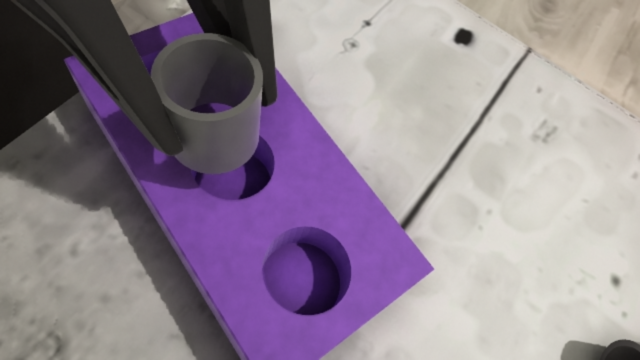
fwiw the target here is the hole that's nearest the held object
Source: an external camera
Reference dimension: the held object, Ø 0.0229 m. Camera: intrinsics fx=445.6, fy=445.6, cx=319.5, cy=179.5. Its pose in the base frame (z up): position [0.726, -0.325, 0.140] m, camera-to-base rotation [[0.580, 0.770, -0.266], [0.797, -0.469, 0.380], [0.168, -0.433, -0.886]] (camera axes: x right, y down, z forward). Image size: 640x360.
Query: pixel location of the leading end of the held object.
(214, 134)
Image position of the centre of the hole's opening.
(233, 161)
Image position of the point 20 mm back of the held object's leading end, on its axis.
(209, 86)
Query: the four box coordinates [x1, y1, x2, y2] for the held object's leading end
[167, 97, 259, 174]
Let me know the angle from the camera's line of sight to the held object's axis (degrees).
31 degrees
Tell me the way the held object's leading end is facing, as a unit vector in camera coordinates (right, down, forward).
[-0.16, 0.43, 0.89]
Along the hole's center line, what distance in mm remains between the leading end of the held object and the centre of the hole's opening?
13.1 mm
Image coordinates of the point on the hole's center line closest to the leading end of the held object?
(232, 138)
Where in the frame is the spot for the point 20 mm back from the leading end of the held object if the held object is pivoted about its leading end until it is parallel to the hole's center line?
(210, 86)
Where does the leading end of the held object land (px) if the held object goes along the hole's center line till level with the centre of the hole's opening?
(216, 158)
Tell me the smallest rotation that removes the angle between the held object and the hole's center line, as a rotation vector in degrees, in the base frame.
[-1, 0, 0]
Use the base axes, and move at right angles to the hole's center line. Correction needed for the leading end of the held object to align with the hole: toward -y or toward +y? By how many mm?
+y, 3.5 mm
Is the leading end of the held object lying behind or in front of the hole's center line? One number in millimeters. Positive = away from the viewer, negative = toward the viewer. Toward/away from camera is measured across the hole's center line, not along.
1.3
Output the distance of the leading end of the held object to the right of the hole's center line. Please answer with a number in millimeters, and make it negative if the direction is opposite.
-4.7
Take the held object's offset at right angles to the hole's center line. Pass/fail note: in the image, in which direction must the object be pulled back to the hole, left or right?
Right
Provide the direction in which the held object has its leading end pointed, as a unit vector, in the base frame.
[0.00, 0.01, -1.00]
